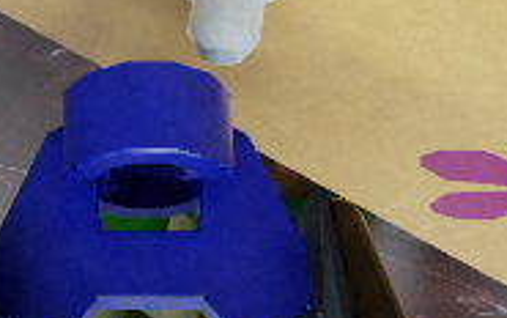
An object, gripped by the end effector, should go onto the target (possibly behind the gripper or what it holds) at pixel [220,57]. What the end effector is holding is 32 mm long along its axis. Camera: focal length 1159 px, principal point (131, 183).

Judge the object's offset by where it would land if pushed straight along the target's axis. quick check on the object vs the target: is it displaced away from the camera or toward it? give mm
away from the camera, 3.7 mm

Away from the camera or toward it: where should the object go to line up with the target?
Toward it

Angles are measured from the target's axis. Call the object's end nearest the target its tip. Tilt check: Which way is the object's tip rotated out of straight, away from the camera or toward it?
The tip is rotated 3.2° away from the camera.

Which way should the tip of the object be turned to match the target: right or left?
Right

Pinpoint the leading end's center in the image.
(146, 99)

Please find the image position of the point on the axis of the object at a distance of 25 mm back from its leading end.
(149, 284)

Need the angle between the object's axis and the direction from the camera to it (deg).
62.3 degrees

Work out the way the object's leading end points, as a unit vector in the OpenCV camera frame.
[-0.01, -0.92, 0.40]

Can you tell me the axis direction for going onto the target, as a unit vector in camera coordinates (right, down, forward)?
[0.16, -0.92, 0.35]

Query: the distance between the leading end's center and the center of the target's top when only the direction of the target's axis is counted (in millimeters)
5.6 mm

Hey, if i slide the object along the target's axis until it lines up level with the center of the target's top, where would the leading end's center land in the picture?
(153, 60)
